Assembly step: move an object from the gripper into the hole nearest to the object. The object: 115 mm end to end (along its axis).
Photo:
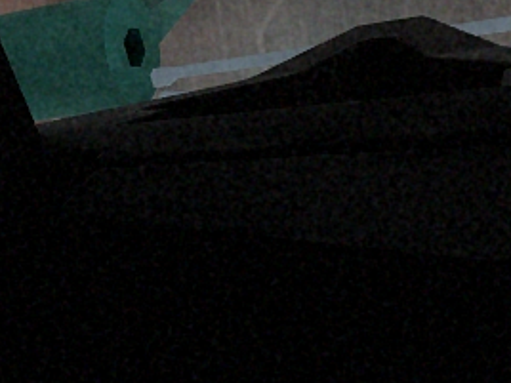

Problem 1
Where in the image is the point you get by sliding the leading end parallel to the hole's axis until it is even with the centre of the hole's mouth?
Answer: (138, 80)
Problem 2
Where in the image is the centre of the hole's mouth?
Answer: (134, 47)
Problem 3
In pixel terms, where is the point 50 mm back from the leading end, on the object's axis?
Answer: (377, 45)
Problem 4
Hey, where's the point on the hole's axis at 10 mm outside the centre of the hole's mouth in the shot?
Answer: (175, 40)
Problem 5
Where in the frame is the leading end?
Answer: (151, 78)
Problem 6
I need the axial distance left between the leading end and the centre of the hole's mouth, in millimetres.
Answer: 3 mm
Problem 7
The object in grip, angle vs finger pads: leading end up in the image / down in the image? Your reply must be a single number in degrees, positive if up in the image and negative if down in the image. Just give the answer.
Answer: 0
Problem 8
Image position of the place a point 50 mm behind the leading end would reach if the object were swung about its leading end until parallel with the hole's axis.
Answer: (380, 44)
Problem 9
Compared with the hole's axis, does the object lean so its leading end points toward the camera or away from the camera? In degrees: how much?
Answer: away, 6 deg
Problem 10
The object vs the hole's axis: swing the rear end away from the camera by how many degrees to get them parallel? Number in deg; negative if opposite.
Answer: 6
